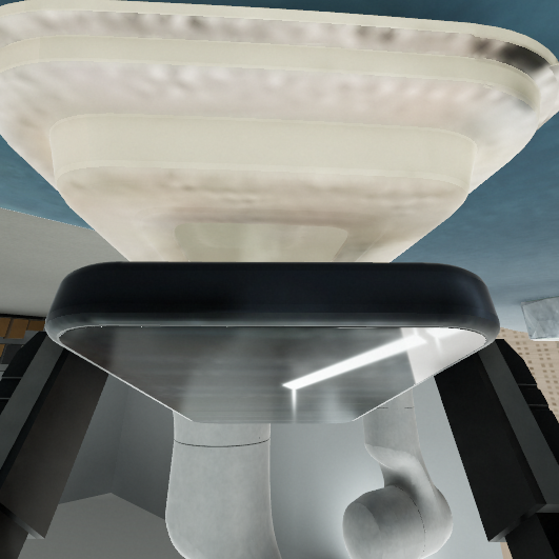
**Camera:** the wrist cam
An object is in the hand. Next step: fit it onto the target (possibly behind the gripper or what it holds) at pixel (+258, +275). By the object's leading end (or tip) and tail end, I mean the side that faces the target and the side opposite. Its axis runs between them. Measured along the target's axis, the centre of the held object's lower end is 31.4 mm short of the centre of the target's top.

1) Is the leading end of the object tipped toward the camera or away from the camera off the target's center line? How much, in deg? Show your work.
If it were straight, the object would be seen about 90° from end-on
It's seen about 79° from end-on
Its tail end leans 90 - 79 = 11° toward the camera, so its leading end points away from the camera
Answer: away, 11°
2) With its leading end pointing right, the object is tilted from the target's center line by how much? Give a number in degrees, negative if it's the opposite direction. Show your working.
Leading end at (272,365)
10 mm back along its center line: (272,397)
If it were straight, that would be at (272,398)
The difference has a component of 0.1 px left
At about 2.89 px/mm, that's 0.1 / 2.89 = 0.0 mm
Its tail end leans asin(0.0 / 10) = 0° that way
Answer: 0
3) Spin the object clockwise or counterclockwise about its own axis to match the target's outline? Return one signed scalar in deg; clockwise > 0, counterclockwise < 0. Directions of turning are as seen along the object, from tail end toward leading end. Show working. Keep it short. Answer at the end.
Across its leading end, its midline runs from (155,365) to (388,366)
Matched to the target, that would run from (154,363) to (386,368)
So it's rolled about 3° counterclockwise
Answer: 3
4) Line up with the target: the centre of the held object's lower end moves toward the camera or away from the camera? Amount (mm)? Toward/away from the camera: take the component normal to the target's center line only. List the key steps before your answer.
Leading end at (272,365), target at (258,275)
Gap along the axis ≈ 31.4 mm
Pushed straight on, it lands at (274,278)
Its miss has a component of 2.3 px away from the camera
Scale that way ≈ 0.56 px/mm
Offset = 2.3 / 0.56 = 4.1 mm
Answer: toward, 4.1 mm
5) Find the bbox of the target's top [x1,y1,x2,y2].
[34, 182, 475, 306]
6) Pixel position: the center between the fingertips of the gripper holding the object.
(274,312)
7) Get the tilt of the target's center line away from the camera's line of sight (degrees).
78°
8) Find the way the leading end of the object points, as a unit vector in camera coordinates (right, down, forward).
[0.00, -0.79, 0.62]
